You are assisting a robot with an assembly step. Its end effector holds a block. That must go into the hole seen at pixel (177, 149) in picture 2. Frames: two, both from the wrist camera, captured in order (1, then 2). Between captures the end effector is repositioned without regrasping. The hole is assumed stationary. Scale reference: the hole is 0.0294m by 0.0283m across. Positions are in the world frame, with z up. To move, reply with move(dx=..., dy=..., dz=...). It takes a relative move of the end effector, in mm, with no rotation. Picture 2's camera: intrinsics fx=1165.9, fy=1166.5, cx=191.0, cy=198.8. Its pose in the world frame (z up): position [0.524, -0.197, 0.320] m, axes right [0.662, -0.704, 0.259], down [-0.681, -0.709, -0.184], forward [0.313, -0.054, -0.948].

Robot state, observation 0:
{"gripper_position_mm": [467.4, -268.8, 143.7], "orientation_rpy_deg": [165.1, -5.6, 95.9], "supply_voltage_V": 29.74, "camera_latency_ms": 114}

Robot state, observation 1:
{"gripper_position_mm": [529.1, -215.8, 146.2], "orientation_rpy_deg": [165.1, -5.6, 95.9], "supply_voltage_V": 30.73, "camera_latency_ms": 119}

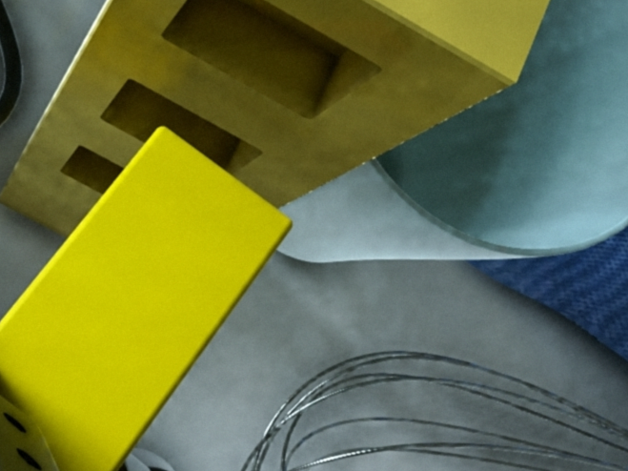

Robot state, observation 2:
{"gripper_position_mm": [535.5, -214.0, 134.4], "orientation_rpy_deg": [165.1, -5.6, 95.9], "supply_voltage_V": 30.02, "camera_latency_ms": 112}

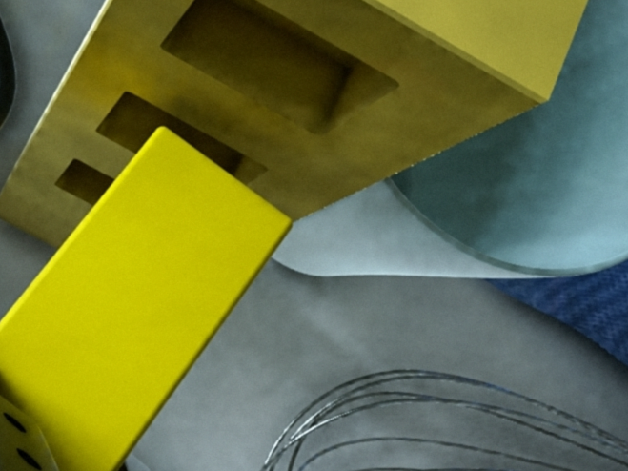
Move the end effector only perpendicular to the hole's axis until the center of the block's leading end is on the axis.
move(dx=-2.3, dy=7.1, dz=-13.2)
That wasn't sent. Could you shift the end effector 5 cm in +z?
move(dx=0.0, dy=0.0, dz=50.0)
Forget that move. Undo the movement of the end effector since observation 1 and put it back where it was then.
move(dx=-6.4, dy=-1.8, dz=11.8)
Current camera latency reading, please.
112 ms
